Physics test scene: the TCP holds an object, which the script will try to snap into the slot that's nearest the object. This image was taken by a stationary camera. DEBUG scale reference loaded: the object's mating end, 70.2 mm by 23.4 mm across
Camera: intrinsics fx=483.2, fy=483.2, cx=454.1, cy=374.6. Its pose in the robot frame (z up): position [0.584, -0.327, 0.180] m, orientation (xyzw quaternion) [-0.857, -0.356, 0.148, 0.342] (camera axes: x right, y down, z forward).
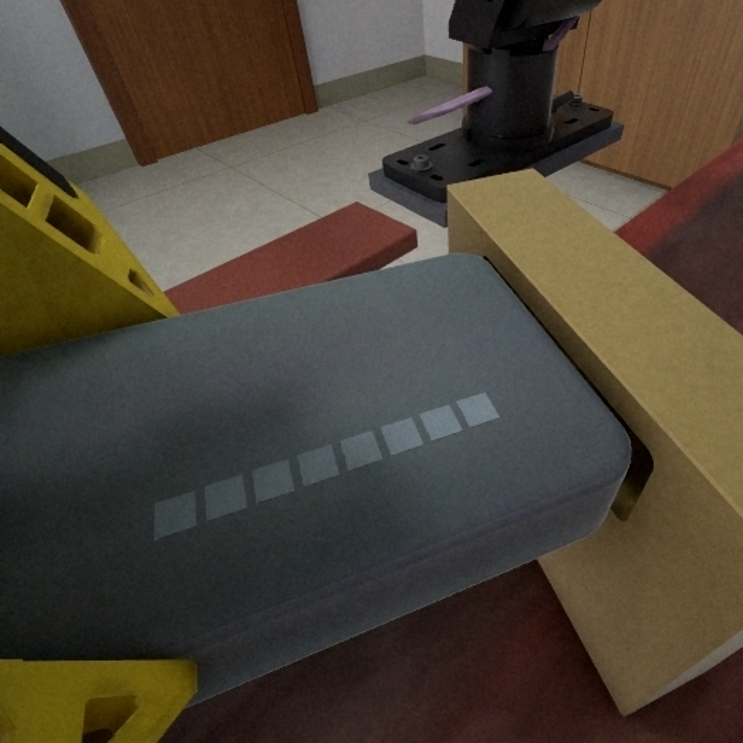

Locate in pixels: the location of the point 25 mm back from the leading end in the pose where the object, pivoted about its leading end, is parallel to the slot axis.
(436, 398)
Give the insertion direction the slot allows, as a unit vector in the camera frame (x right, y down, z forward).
[0.92, -0.28, 0.26]
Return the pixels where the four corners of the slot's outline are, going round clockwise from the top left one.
(482, 251), (658, 460), (623, 527), (479, 321)
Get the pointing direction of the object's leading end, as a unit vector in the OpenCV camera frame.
[0.93, -0.28, 0.26]
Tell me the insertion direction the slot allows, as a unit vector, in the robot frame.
[0.38, 0.93, 0.00]
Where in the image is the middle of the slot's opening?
(544, 372)
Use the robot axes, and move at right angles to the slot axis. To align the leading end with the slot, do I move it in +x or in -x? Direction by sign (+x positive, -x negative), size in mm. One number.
-1.7
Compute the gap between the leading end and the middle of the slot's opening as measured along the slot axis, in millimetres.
2.4
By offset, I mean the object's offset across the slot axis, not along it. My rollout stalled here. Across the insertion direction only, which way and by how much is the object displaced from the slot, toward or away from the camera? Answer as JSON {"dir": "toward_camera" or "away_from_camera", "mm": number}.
{"dir": "toward_camera", "mm": 4.8}
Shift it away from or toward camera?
Away
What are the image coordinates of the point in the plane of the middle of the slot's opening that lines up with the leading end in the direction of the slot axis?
(550, 362)
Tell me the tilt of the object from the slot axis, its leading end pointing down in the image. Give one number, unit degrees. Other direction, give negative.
0
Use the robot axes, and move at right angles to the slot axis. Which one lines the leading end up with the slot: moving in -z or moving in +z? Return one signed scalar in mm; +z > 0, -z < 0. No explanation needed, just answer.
-4.7
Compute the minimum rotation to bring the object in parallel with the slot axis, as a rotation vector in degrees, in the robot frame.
[0, 0, 0]
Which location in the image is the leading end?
(541, 365)
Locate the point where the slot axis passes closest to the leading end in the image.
(534, 375)
